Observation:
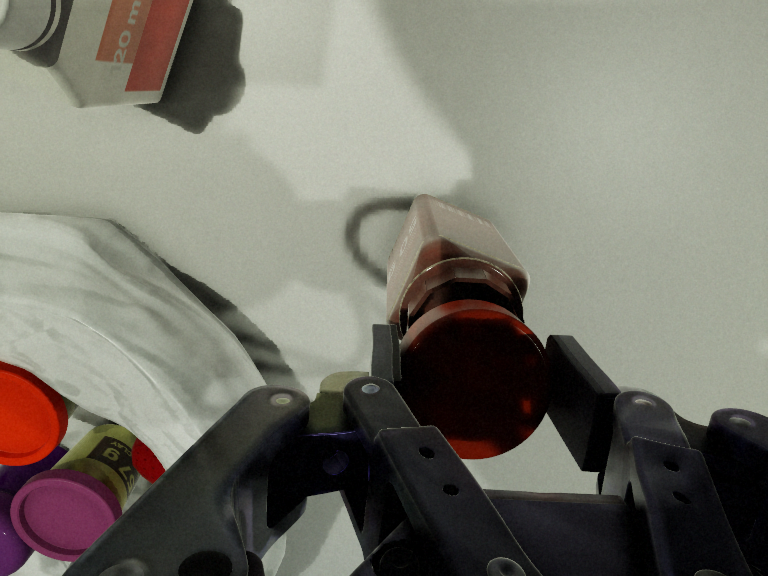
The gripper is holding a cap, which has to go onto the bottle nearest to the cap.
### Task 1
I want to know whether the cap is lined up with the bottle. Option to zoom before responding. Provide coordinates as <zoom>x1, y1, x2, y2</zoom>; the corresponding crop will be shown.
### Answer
<zoom>310, 240, 610, 540</zoom>
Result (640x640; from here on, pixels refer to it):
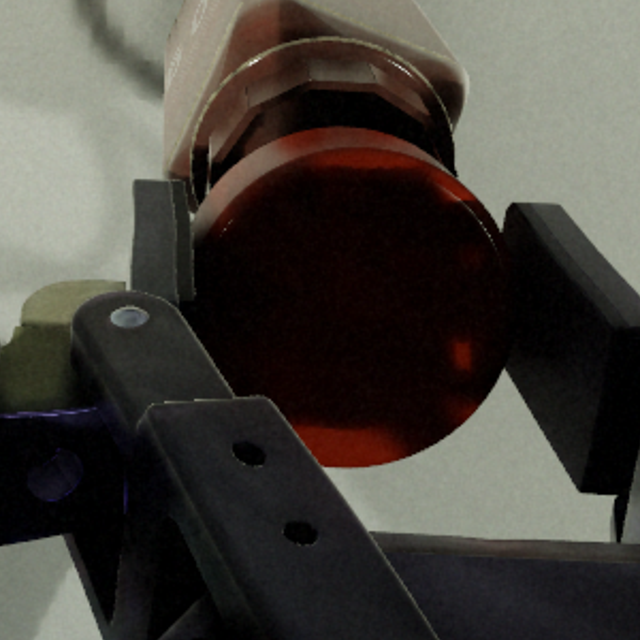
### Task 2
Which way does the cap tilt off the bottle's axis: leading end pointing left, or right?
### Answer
left
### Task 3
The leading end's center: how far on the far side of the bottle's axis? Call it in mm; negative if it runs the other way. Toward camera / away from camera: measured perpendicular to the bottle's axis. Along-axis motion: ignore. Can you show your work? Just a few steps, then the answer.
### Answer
Leading end at (334, 280), bottle at (331, 197)
Gap along the axis ≈ 15.2 mm
Pushed straight on, it lands at (322, 232)
Its miss has a component of 30.7 px away from the camera
Scale that way ≈ 5.96 px/mm
Offset = 30.7 / 5.96 = 5.2 mm
Answer: 5.2
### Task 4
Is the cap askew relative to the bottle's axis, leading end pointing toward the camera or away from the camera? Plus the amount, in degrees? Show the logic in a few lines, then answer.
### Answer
If it were straight, the cap would be seen about 29° from end-on
It's seen about 19° from end-on
Its rear end leans 29 - 19 = 10° toward the camera, so its leading end points away from the camera
Answer: away, 10°
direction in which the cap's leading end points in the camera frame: [-0.02, -0.14, 0.99]
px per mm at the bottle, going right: 6.7
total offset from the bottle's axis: 5.8 mm
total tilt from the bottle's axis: 12°
